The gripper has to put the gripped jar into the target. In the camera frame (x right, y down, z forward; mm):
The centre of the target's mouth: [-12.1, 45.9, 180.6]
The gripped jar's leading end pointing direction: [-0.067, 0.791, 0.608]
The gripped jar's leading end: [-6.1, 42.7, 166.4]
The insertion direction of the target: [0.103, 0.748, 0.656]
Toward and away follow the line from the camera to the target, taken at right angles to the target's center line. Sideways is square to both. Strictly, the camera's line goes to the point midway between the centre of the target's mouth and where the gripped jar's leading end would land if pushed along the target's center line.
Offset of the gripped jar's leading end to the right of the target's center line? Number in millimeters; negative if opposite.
5.0
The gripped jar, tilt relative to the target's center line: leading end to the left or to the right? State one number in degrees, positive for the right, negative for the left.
-10.3
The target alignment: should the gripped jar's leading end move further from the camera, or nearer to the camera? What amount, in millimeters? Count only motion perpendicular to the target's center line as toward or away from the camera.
Further, 10.0 mm
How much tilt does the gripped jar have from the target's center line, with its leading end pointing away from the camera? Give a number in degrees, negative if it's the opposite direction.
-1.3
